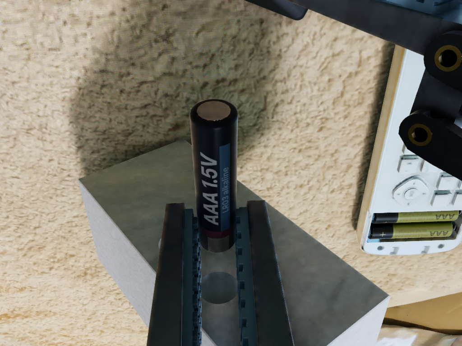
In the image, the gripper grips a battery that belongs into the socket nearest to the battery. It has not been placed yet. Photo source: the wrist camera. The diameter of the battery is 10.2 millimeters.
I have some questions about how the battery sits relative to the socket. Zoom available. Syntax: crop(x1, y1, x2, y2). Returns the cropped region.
crop(110, 80, 360, 330)
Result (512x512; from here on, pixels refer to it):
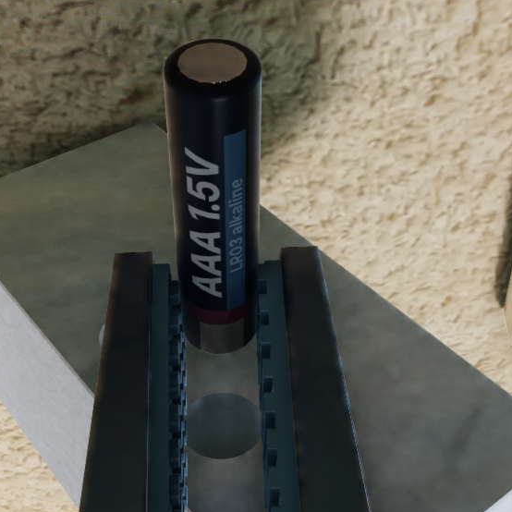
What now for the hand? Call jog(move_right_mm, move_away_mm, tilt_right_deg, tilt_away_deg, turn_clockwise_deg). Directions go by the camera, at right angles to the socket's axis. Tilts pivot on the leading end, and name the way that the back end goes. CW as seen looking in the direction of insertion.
jog(-0.2, 0.0, 0, 7, 0)
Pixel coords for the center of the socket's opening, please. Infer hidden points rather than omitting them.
(222, 424)
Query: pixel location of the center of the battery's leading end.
(219, 331)
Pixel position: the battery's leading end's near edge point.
(221, 361)
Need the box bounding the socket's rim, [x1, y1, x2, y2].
[180, 392, 263, 459]
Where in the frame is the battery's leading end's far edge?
(218, 302)
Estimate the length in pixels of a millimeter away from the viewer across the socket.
5.3
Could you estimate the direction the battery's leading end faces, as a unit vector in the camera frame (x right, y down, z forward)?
[0.00, 0.73, 0.68]
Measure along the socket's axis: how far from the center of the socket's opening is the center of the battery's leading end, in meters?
0.0193 m
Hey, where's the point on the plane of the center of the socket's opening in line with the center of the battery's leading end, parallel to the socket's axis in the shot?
(223, 424)
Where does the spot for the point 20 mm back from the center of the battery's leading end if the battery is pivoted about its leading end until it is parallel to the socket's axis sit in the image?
(215, 214)
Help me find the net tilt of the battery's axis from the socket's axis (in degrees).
7 degrees
